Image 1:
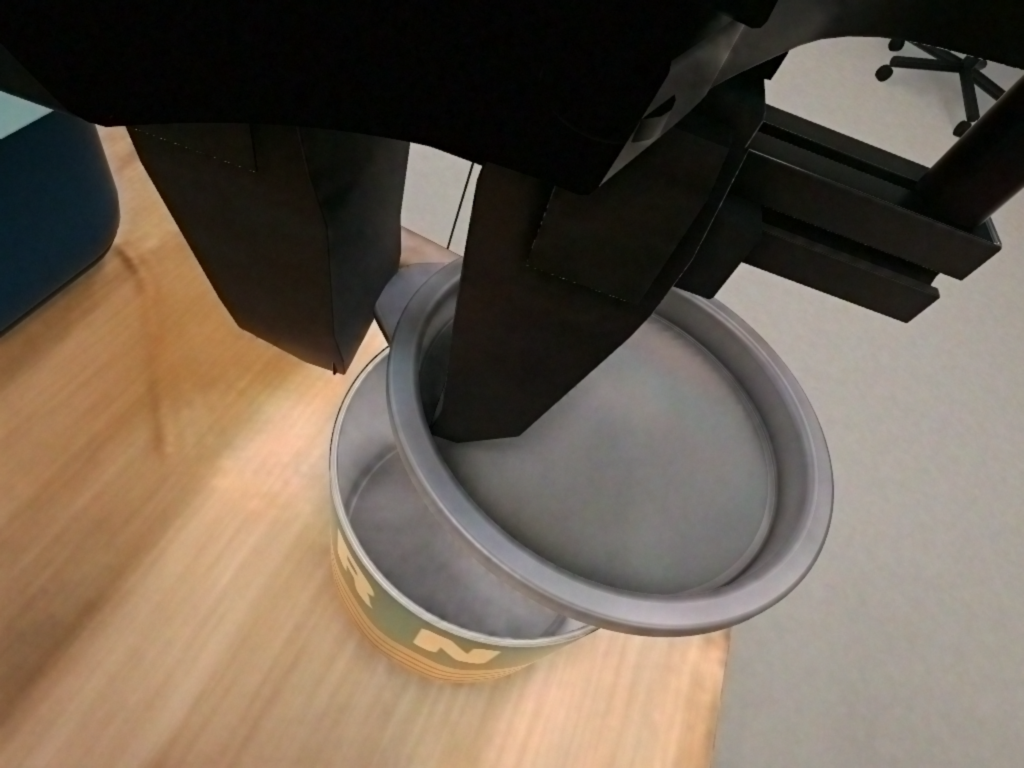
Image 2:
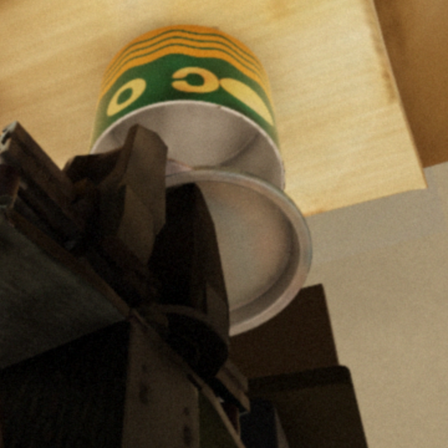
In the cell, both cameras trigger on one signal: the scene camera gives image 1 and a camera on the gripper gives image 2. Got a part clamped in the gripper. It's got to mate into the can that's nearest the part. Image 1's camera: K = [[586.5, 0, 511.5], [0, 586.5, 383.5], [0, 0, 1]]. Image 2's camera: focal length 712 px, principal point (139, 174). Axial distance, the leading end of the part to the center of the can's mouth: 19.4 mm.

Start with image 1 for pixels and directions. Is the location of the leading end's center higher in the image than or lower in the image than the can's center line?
lower
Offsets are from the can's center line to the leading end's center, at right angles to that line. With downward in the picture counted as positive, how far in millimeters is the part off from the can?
+2.7 mm
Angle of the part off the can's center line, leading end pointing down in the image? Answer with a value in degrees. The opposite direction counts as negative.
6
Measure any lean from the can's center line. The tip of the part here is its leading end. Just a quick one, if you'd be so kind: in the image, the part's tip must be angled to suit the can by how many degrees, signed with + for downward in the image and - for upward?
-6°
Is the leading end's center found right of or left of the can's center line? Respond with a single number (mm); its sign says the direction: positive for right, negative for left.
8.7
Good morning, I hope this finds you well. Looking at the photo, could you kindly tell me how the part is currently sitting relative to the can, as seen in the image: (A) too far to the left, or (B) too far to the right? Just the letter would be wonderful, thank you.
B
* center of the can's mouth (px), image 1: (514, 455)
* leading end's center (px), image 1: (599, 423)
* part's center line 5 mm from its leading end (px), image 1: (612, 404)
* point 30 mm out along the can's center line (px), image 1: (567, 363)
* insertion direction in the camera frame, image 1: [-0.25, 0.53, 0.81]
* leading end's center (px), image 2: (197, 245)
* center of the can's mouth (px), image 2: (183, 184)
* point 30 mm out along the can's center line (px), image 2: (183, 250)
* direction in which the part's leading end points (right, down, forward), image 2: [-0.03, -0.56, 0.83]
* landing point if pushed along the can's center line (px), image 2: (196, 204)
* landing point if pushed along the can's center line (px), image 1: (560, 473)
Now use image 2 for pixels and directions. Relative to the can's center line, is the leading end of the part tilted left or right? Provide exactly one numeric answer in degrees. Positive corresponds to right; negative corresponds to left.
-5
